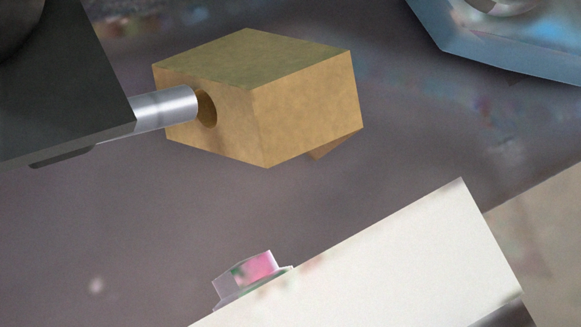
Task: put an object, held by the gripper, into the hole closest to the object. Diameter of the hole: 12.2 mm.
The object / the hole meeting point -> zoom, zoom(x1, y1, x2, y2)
zoom(120, 30, 240, 150)
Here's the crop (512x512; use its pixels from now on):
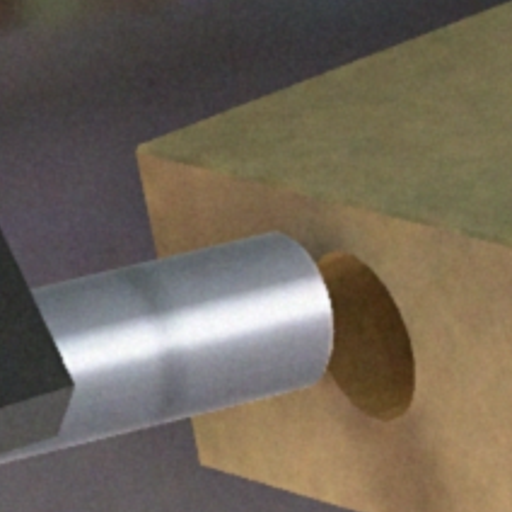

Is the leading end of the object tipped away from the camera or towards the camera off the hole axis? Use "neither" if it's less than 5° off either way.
neither

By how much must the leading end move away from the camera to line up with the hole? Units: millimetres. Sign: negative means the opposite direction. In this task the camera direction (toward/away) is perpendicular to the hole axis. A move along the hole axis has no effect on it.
-1.9

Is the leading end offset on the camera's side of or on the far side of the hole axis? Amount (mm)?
1.9 mm to the far side

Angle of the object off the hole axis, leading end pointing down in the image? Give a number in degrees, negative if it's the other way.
7.3

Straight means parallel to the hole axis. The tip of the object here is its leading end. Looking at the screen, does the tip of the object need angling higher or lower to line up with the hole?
Higher

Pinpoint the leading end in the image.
[297, 307]

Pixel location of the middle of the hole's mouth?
[361, 336]

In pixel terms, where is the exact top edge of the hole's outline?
[327, 252]

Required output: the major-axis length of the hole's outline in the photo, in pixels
179

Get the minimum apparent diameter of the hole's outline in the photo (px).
89

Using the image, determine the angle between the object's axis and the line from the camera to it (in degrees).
62.2

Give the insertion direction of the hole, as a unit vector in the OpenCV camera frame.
[0.79, -0.34, 0.52]

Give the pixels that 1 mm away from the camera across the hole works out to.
7.2

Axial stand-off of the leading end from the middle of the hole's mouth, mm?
2.7 mm

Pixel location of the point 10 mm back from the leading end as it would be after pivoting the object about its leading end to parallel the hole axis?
[179, 355]

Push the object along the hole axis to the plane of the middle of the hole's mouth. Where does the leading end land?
[329, 294]
